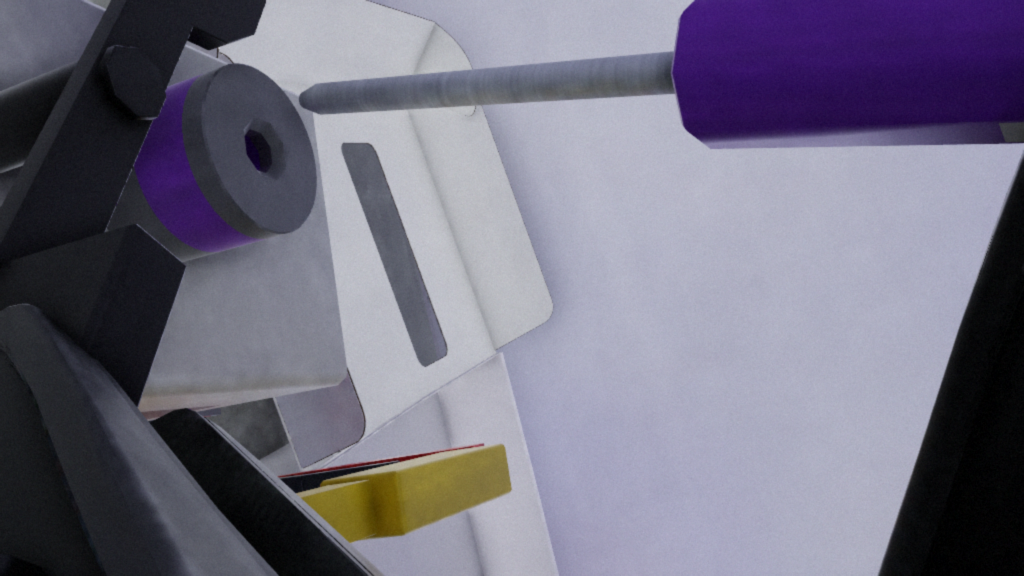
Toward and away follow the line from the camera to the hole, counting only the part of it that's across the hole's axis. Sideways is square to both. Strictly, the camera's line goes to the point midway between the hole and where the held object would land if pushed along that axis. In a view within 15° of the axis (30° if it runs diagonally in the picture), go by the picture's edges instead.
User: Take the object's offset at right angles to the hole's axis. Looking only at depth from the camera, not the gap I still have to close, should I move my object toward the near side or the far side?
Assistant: Toward the near side.
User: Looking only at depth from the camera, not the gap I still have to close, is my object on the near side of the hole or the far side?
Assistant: It's on the far side.
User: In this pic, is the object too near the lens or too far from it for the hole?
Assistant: Too far
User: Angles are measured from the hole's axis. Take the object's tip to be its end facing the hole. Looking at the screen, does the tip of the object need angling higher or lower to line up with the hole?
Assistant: Lower
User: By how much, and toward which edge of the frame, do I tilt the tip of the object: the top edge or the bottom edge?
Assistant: 10° toward the bottom edge
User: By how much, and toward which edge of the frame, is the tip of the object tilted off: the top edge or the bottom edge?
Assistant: 10° toward the top edge
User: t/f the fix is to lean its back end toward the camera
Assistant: false
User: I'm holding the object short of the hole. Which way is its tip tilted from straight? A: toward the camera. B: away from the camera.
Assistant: B
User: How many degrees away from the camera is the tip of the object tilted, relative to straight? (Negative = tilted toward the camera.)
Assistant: 19°
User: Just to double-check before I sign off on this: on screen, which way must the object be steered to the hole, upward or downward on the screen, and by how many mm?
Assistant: Downward, 5.4 mm
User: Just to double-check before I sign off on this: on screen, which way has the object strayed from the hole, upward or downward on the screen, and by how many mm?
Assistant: Upward, 5.4 mm
